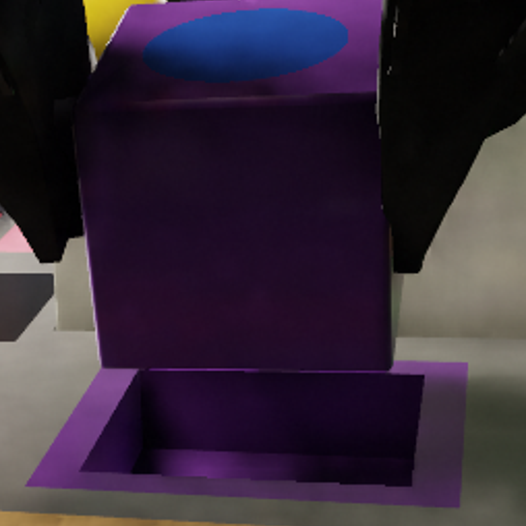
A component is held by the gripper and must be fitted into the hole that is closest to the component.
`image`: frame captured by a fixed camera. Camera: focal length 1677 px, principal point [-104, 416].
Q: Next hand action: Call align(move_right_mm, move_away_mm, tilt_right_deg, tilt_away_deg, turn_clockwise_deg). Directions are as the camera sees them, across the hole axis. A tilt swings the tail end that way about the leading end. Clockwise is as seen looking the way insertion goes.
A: align(-0.1, -0.2, 2, 11, 1)
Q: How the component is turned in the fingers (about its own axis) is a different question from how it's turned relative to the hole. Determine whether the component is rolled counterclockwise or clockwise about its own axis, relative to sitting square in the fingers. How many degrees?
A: counterclockwise, 1.2 degrees
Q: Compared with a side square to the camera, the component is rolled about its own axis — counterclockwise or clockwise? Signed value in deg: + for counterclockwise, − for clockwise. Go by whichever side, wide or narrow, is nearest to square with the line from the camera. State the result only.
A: -8.6
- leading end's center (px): [259, 305]
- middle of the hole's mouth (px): [259, 420]
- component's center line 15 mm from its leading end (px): [249, 131]
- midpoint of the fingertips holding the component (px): [257, 152]
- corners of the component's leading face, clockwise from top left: [148, 244], [408, 241], [392, 377], [98, 372]
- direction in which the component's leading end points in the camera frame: [0.16, 0.85, 0.51]
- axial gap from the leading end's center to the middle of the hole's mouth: 10 mm
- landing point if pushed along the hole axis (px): [260, 419]
